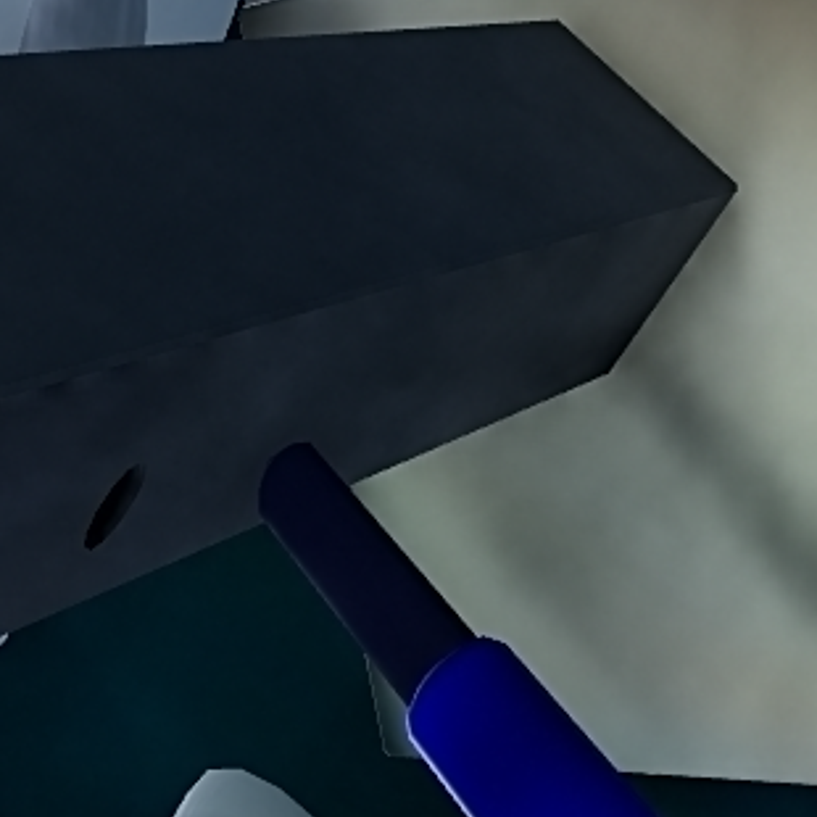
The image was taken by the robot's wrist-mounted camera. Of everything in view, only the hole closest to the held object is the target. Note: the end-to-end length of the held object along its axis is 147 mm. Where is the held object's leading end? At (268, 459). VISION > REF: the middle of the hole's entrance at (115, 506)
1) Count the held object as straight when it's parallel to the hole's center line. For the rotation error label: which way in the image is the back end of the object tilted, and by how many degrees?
Left, 5°
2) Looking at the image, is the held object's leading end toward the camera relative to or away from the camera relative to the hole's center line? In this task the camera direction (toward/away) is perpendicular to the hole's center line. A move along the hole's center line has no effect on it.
toward
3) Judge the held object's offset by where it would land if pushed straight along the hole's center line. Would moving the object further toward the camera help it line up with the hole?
No
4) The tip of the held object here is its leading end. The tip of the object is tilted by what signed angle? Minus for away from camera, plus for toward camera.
-6°
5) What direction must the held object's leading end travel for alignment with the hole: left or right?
left
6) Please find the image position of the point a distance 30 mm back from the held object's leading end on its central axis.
(544, 799)
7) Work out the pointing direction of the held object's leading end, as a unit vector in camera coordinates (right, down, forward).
[-0.63, -0.73, 0.26]
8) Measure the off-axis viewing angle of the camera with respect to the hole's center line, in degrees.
66°
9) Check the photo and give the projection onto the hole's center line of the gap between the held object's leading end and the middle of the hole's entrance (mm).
6.8 mm
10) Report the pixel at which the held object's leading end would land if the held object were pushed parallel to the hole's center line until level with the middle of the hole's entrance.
(201, 391)
